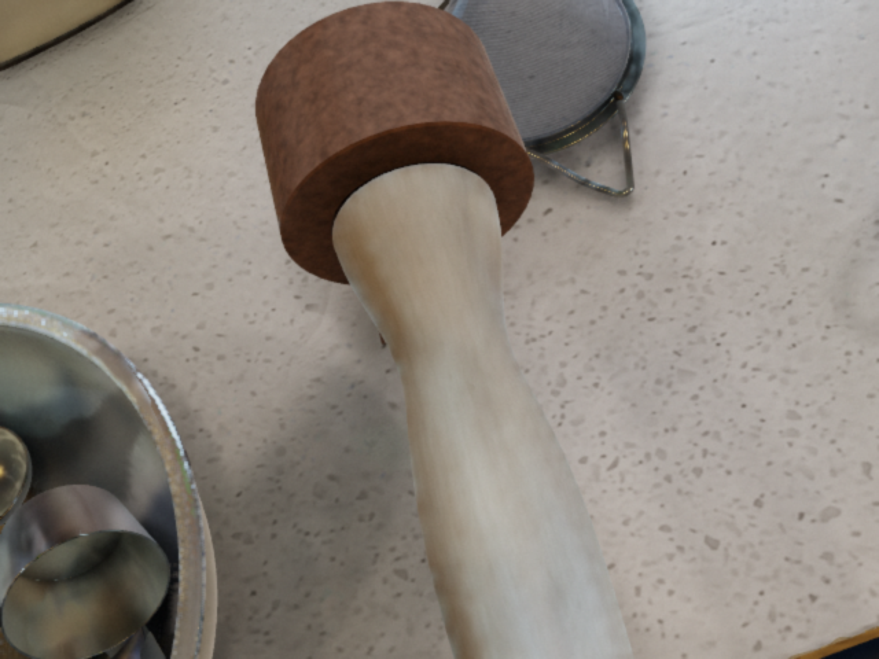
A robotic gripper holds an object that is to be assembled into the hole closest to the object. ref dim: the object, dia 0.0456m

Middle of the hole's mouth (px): (410, 216)
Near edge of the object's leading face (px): (395, 163)
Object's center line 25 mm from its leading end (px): (433, 289)
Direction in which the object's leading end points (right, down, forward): [-0.24, -0.83, 0.50]
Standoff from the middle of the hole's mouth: 6.9 mm
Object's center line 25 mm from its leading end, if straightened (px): (435, 292)
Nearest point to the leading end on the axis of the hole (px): (416, 235)
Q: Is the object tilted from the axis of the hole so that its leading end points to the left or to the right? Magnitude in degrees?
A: 0 degrees
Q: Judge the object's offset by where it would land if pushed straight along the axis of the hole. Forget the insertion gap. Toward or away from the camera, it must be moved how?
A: Away from the camera
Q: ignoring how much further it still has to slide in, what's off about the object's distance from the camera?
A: it's too close
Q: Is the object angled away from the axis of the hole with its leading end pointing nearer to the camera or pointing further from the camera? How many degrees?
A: 4 degrees further
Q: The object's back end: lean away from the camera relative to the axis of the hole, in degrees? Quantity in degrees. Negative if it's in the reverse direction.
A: -4
